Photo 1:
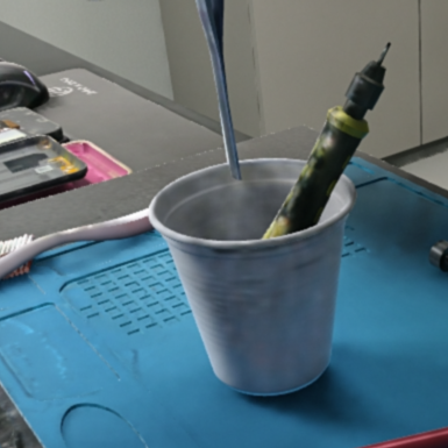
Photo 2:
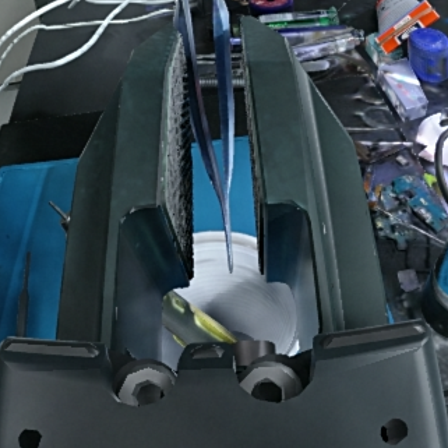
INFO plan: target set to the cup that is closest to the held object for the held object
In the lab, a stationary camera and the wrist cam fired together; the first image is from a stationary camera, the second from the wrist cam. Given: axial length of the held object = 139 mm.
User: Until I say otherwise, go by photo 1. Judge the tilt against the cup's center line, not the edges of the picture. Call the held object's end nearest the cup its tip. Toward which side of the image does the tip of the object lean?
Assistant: Right

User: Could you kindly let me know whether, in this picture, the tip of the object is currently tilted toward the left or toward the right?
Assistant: The tip is tilted toward the right.

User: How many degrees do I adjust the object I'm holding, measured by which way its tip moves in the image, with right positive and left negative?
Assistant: -2°

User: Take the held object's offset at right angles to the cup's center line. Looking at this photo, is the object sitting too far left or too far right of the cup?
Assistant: It's sitting too far left.

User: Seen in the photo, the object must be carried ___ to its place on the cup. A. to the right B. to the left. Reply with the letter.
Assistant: A

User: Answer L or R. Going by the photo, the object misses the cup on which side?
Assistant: L

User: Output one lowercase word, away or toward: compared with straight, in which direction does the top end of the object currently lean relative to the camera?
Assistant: away

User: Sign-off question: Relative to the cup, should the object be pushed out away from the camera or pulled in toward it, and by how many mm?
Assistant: Out away from the camera, 11.8 mm
